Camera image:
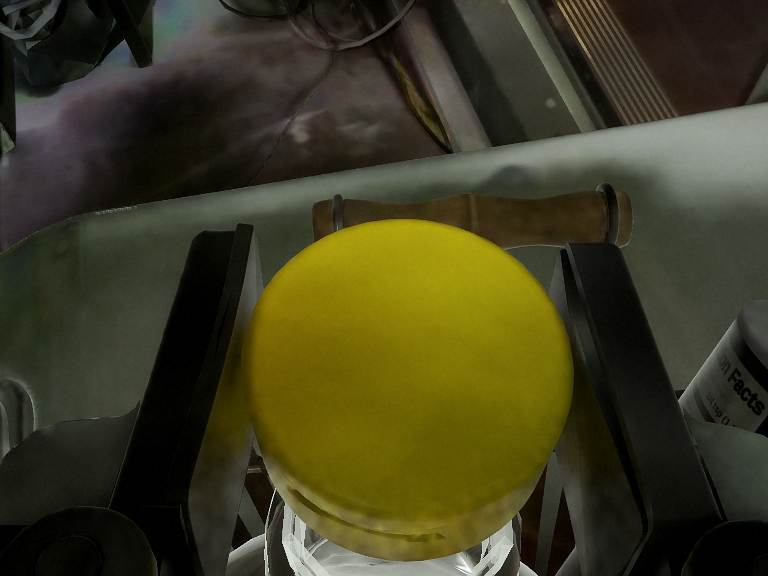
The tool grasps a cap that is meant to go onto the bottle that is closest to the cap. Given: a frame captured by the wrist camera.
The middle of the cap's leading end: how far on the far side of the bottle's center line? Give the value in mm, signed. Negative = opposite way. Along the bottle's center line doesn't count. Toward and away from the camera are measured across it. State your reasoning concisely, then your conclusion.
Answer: Leading end at (403, 412), bottle at (397, 494)
Gap along the axis ≈ 7.0 mm
Pushed straight on, it lands at (400, 435)
Its miss has a component of 59.5 px farther from the camera
Scale that way ≈ 7.82 px/mm
Offset = 59.5 / 7.82 = 7.6 mm
So: 7.6

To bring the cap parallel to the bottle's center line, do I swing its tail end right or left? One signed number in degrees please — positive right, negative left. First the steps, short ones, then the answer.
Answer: Leading end at (403, 412)
10 mm back along its center line: (406, 376)
If it were straight, that would be at (407, 375)
The difference has a component of 1.2 px left
At about 9.29 px/mm, that's 1.2 / 9.29 = 0.1 mm
Its tail end leans asin(0.1 / 10) = 1° that way, so its leading end points right
So: 1

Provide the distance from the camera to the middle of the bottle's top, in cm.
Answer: 10.3 cm

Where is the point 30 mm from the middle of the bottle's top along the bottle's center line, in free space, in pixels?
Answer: (411, 387)

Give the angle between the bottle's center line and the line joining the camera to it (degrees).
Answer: 18

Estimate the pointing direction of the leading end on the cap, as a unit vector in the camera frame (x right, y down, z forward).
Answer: [-0.01, 0.52, 0.86]
